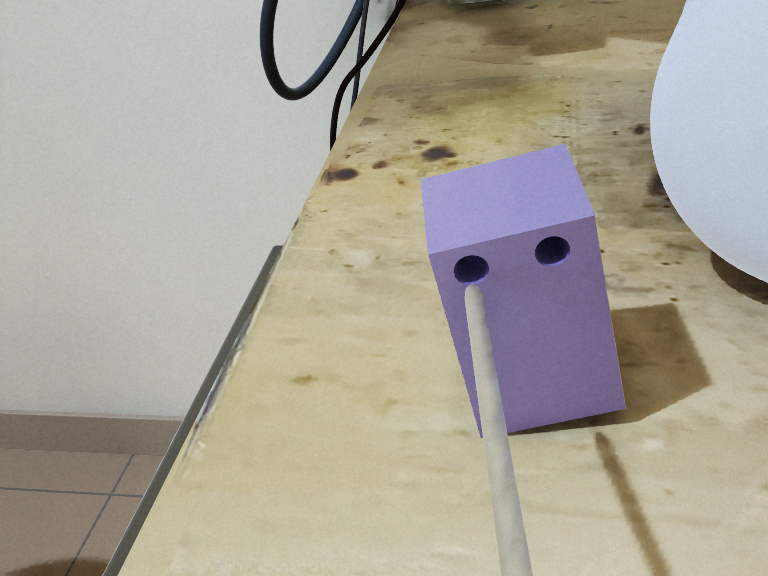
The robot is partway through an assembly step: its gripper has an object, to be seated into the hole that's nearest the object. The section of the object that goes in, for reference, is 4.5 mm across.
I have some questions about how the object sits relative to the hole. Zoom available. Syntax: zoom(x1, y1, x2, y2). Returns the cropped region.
zoom(360, 160, 570, 370)
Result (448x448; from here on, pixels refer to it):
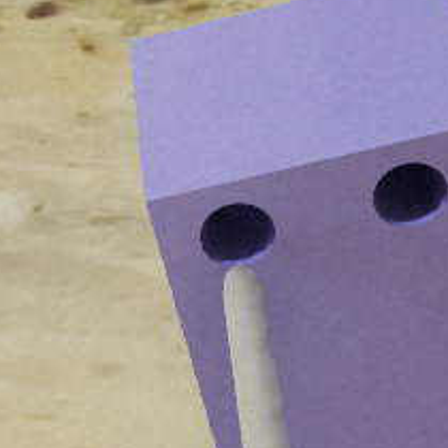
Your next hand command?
Swing the object's rear end 12° to the far side, pivoting on its leading end. Shift the object 4.6 mm to the far side. Then push it straight in.
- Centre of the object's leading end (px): [238, 269]
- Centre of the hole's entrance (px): [237, 235]
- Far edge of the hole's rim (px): [242, 266]
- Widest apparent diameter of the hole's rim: 76 px
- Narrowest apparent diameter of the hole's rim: 63 px
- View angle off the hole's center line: 33°
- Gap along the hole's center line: 14.5 mm
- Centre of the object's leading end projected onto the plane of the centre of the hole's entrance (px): [228, 205]
